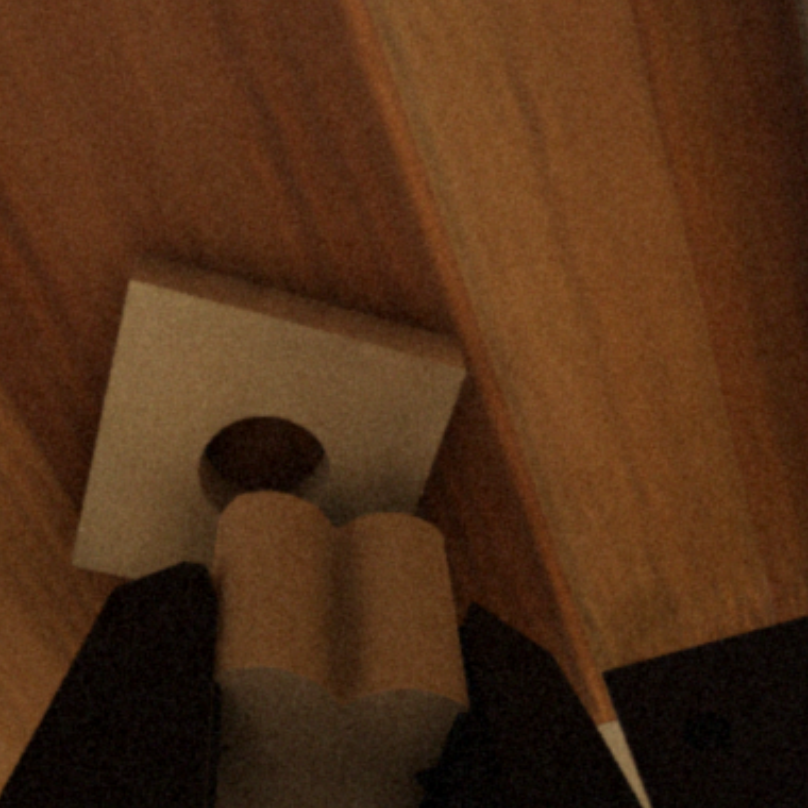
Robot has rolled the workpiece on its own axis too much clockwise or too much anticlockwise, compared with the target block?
anticlockwise
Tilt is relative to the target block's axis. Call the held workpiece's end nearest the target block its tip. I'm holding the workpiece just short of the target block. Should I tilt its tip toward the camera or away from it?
Away from the camera.
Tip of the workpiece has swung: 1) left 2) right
2
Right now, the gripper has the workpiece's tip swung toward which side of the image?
Right
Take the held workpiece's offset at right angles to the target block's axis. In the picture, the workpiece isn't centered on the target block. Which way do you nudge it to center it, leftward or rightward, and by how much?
Leftward, 7.0 mm
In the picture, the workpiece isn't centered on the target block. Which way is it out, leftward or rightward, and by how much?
Rightward, 7.0 mm
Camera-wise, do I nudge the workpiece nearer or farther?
nearer
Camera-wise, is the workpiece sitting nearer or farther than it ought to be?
farther
